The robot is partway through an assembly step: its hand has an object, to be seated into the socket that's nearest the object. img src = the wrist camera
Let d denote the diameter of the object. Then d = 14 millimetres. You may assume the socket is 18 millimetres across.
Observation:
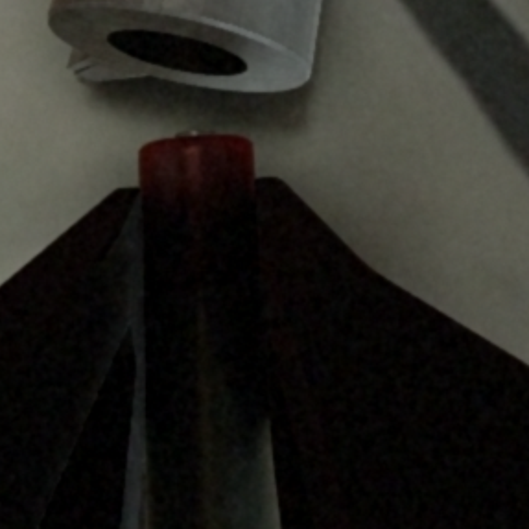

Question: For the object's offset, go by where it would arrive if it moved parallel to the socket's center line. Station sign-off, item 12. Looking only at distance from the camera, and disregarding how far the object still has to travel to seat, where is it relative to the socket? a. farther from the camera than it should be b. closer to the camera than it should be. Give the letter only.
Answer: a

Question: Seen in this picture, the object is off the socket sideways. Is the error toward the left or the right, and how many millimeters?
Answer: Toward the right, 4 mm

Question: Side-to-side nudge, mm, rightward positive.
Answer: -4 mm

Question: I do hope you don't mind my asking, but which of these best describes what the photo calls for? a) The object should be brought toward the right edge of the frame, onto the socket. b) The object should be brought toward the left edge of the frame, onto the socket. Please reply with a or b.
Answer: b

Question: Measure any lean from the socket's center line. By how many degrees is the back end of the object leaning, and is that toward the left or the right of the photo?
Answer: 15°, toward the right.
